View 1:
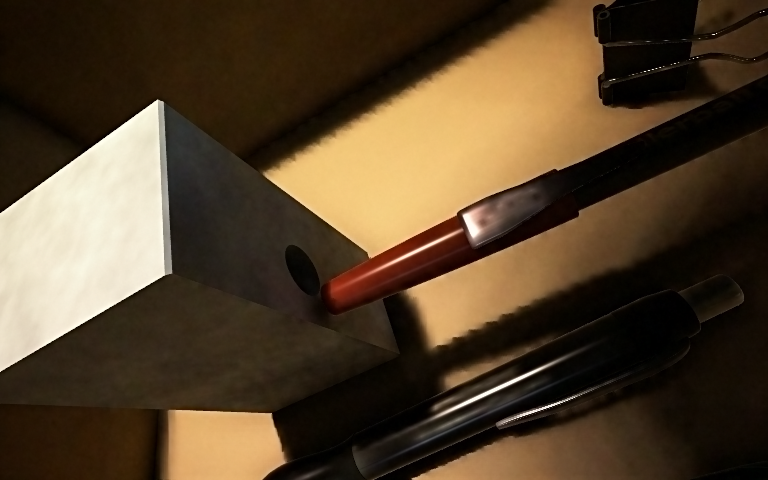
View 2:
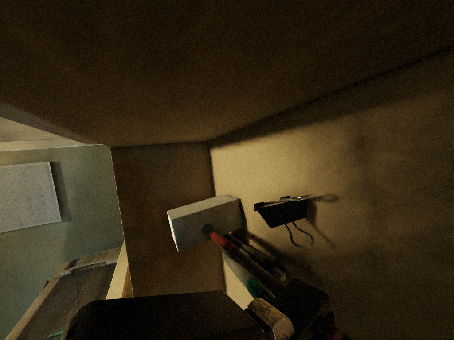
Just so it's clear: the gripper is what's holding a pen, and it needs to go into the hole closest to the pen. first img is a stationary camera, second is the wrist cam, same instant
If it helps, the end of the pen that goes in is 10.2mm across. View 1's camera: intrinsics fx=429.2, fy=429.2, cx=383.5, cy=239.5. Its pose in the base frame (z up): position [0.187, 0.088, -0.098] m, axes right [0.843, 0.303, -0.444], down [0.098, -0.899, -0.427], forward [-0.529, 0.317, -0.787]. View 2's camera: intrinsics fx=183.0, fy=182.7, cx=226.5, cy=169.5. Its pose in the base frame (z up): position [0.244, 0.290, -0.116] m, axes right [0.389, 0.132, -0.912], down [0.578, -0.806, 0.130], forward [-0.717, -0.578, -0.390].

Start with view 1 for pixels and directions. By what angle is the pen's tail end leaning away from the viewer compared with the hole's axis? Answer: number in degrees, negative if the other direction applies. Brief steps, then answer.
If it were straight, the pen would be seen about 66° from end-on
It's seen about 68° from end-on
Its tail end leans 68 - 66 = 2° away from the viewer, so its leading end points toward the viewer
Answer: +2

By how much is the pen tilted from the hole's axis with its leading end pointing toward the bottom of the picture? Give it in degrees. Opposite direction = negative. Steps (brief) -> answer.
Leading end at (328, 300)
50 mm back along its center line: (539, 204)
If it were straight, that would be at (536, 195)
The difference has a component of 9.8 px toward the bottom of the picture
At about 4.99 px/mm, that's 9.8 / 4.99 = 2.0 mm
Its tail end leans asin(2.0 / 50) = 2° that way, so its leading end points toward the top of the picture
Answer: -2
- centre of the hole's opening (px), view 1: (303, 270)
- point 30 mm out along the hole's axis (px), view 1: (419, 208)
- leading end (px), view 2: (212, 234)
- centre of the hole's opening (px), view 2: (207, 229)
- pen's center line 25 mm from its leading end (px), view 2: (221, 241)
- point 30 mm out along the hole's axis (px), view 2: (216, 237)
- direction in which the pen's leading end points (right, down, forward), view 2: [-0.44, 0.00, 0.90]
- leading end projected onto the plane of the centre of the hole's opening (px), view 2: (212, 233)
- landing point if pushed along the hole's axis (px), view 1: (321, 304)
